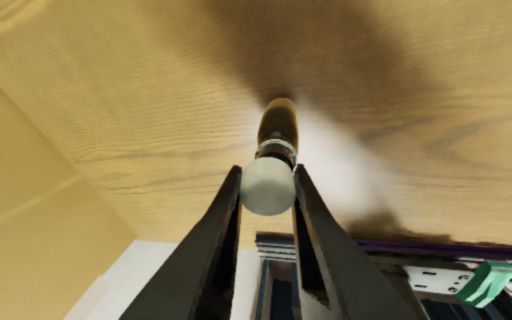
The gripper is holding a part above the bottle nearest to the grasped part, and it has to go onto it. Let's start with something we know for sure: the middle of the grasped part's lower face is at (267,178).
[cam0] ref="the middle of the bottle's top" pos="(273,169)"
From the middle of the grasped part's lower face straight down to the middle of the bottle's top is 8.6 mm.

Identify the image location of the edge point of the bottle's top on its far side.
(270,184)
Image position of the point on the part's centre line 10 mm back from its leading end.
(267,190)
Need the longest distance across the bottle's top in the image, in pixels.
39
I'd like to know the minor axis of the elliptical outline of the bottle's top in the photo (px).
32
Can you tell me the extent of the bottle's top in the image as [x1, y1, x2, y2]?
[254, 152, 293, 184]
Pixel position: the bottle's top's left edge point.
(254,165)
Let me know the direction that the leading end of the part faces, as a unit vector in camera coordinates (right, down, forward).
[0.05, -0.54, 0.84]
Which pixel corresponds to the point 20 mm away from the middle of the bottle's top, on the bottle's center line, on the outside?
(269,191)
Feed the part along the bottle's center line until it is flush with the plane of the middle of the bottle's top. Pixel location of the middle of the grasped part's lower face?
(268,169)
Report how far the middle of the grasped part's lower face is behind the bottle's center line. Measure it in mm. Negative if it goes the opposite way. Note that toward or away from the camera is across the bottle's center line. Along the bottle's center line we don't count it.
0.9
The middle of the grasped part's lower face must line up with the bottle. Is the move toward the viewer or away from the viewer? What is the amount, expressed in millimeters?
0.9 mm toward
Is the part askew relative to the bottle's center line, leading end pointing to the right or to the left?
Left
